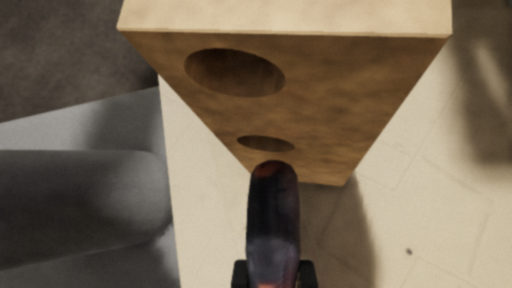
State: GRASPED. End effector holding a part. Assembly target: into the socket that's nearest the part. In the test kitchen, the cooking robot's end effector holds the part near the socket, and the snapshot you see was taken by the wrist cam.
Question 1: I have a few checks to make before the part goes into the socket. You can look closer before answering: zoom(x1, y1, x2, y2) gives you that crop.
zoom(160, 48, 400, 288)
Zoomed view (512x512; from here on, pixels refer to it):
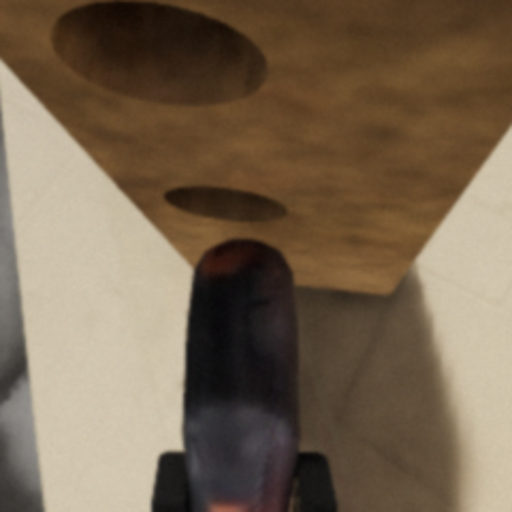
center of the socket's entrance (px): (225, 205)
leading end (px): (242, 241)
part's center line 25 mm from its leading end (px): (243, 339)
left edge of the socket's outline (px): (163, 197)
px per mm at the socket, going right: 4.2
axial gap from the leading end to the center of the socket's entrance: 5 mm
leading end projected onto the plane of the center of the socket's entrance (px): (244, 221)
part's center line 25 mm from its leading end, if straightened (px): (230, 339)
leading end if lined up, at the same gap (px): (222, 226)
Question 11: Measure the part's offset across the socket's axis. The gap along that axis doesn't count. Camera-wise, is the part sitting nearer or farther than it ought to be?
farther
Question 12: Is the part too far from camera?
Yes
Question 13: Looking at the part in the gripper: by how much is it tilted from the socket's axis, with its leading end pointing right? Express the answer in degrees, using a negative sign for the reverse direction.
-7
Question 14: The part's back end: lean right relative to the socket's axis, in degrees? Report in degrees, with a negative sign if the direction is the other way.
+7
